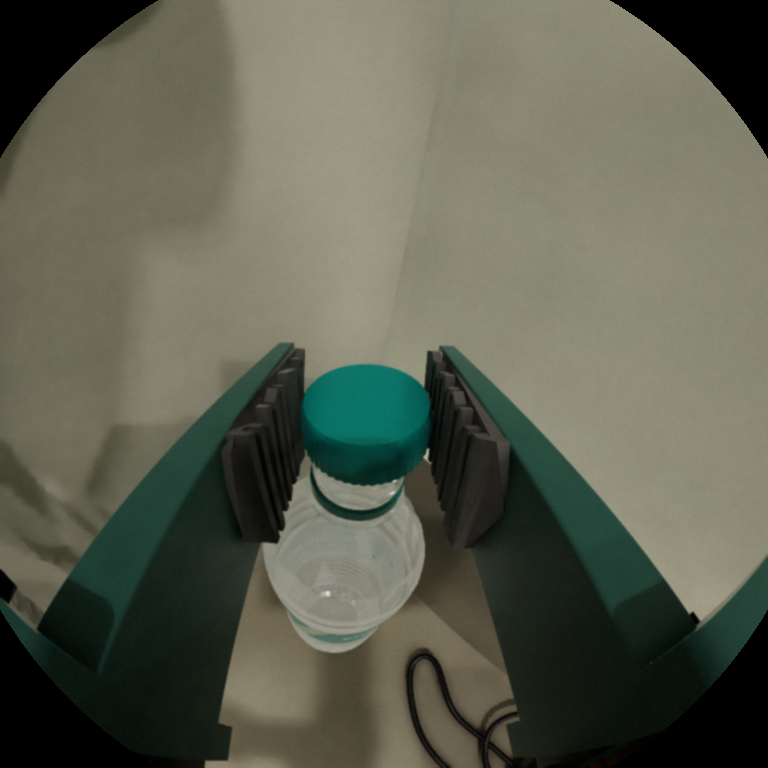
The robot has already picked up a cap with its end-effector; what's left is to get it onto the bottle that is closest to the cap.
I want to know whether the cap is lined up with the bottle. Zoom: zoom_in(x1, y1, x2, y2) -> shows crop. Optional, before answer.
zoom_in(290, 360, 480, 550)
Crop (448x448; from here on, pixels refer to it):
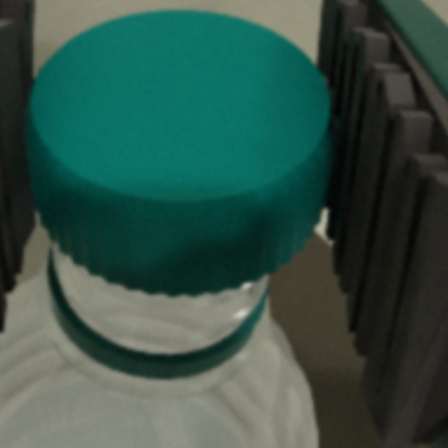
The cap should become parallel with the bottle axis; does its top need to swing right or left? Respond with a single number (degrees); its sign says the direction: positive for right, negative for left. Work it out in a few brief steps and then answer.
Leading end at [179, 176]
10 mm back along its center line: [180, 105]
If it were straight, that would be at [193, 106]
The difference has a component of 12.3 px left
At about 10.06 px/mm, that's 12.3 / 10.06 = 1.2 mm
Its top leans asin(1.2 / 10) = 7° that way, so its leading end points right
Answer: +7
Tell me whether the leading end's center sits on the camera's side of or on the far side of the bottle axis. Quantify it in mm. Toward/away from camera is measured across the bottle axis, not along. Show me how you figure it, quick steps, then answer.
Leading end at [179, 176], bottle at [169, 212]
Gap along the axis ≈ 11.1 mm
Pushed straight on, it lands at [167, 241]
Its miss has a component of 28.1 px towards the camera
Scale that way ≈ 6.17 px/mm
Offset = 28.1 / 6.17 = 4.6 mm
Answer: Camera's side, 4.6 mm
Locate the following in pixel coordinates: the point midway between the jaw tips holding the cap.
[179, 66]
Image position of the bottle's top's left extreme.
[57, 190]
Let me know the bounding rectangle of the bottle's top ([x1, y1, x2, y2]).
[56, 137, 280, 307]
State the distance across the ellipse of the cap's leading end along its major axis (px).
294 px
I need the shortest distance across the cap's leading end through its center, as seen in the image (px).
212 px
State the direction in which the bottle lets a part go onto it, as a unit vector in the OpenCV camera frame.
[-0.17, 0.80, 0.57]
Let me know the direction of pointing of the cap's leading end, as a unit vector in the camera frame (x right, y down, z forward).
[-0.04, 0.81, 0.59]
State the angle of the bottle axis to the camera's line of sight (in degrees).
42°
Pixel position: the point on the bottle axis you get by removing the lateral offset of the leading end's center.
[180, 147]
